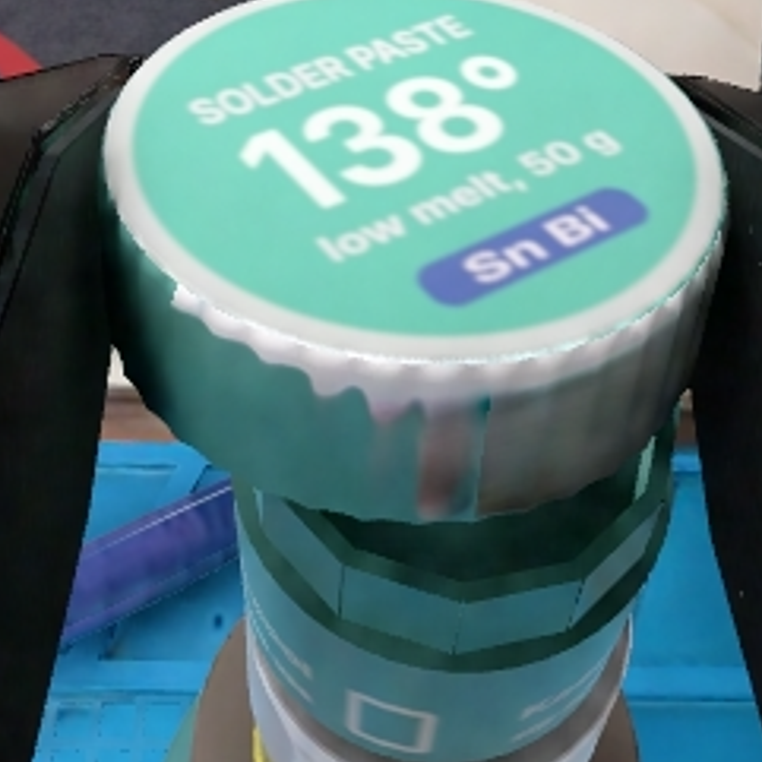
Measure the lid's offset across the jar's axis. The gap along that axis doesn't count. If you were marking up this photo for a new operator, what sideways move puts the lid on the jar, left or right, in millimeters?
Right, 5.0 mm

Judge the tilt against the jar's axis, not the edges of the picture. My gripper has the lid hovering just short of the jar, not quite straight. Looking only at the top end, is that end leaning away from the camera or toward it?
Away from the camera.

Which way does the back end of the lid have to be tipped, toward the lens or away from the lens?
Toward the lens

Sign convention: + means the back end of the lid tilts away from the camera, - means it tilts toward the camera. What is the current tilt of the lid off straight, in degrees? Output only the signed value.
+12.3

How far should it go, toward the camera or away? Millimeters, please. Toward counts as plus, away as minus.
-3.1 mm

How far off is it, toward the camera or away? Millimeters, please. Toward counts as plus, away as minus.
+3.1 mm

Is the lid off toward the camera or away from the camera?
toward the camera
